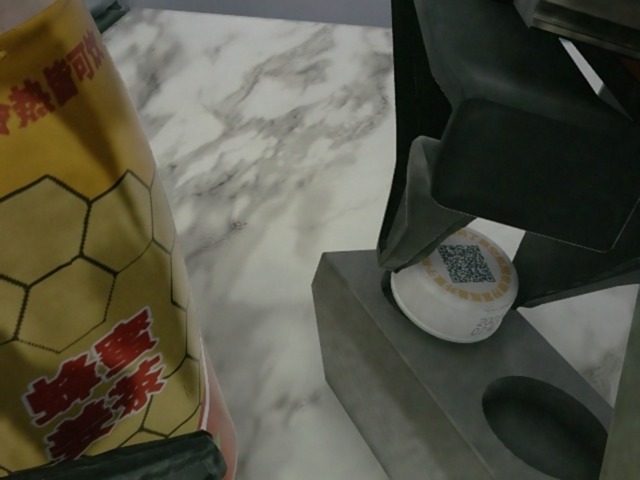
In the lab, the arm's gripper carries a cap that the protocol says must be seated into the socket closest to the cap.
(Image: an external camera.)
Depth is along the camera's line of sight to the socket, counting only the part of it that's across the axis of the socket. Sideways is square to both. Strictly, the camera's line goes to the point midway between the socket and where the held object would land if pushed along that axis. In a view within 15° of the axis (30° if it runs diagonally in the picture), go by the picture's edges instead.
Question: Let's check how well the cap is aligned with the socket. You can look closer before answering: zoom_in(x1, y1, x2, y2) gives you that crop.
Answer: zoom_in(320, 190, 540, 410)
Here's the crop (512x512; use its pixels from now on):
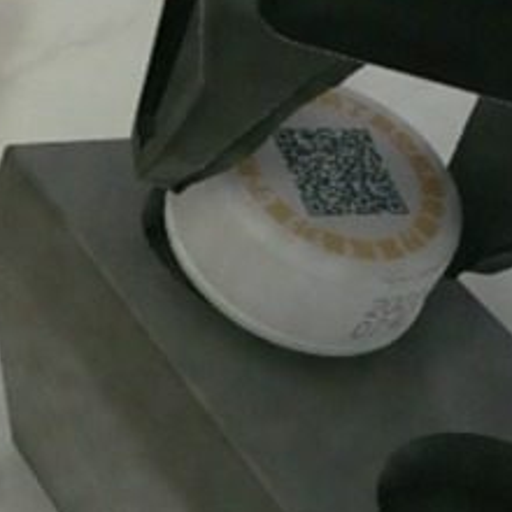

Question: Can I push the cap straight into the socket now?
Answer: No. Swing the cap's back end 5 degrees left and 13 degrees farther from the camera, pivoting on its leading end. Shift the cap 1.9 mm left and 3.7 mm farther from the camera. Then push it straight in.

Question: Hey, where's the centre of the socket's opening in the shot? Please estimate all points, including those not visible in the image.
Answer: (271, 252)

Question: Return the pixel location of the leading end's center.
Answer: (293, 243)

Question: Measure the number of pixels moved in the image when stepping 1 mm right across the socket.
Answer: 8.8

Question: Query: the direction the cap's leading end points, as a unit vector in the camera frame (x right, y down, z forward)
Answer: [-0.27, 0.67, 0.69]

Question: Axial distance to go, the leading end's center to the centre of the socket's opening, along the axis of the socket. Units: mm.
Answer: 4.5 mm

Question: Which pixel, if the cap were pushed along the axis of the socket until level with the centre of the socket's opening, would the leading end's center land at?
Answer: (279, 274)
